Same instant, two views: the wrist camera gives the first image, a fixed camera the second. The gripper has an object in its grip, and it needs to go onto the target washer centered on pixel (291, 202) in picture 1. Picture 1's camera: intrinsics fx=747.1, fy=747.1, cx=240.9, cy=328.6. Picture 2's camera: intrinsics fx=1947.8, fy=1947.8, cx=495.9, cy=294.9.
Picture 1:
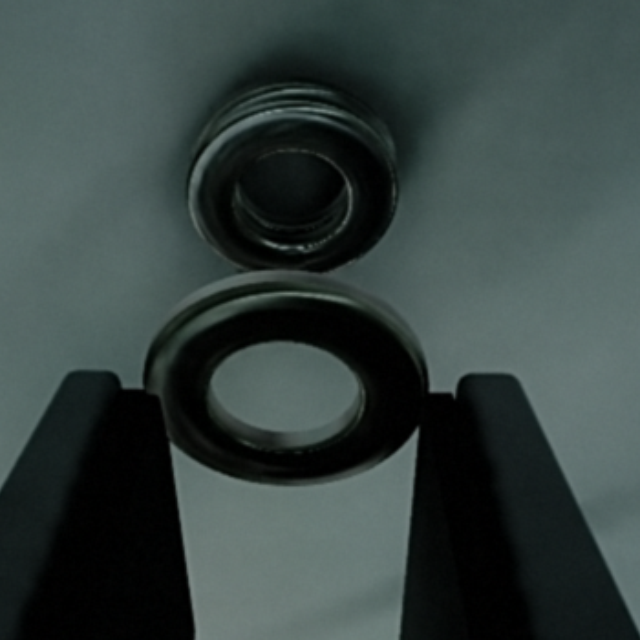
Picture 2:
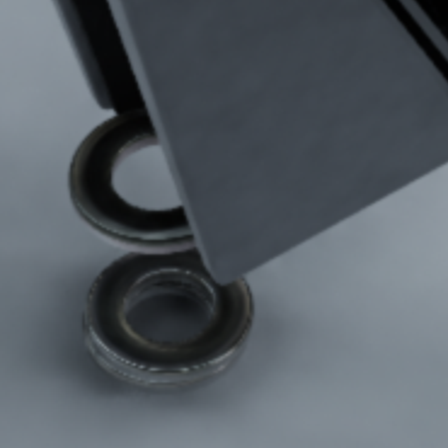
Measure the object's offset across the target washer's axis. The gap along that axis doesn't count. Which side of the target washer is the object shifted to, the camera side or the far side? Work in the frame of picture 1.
The camera side, 1 mm.
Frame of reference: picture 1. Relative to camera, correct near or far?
Far
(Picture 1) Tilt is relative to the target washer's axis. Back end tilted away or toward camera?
toward
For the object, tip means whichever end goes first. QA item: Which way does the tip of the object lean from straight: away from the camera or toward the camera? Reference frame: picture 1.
The tip leans 4.3° away from the camera.
